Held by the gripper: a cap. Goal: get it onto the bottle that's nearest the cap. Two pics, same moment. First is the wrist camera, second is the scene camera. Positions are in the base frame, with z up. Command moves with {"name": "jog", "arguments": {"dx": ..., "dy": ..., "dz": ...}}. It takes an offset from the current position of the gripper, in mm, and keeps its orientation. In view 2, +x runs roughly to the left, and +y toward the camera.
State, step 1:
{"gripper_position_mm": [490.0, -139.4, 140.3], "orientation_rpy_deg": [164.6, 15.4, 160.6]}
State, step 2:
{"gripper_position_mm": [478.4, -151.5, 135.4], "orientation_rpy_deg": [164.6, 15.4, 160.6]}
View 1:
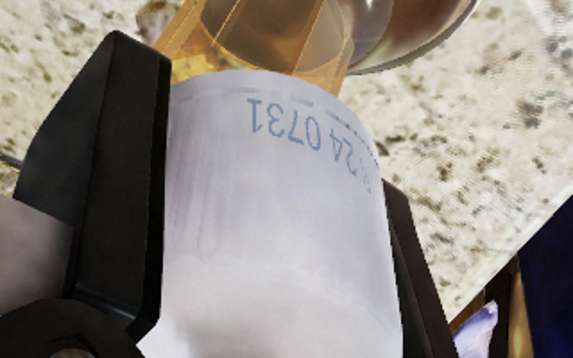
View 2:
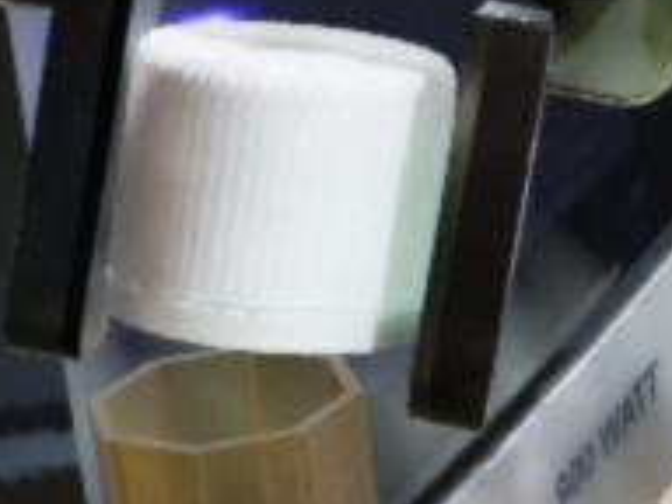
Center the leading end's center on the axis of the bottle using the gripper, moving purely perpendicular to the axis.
{"name": "jog", "arguments": {"dx": 5.4, "dy": 1.5, "dz": 0.0}}
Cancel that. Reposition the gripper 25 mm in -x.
{"name": "jog", "arguments": {"dx": -25.0, "dy": 0.0, "dz": 0.0}}
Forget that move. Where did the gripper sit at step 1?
[490.0, -139.4, 140.3]
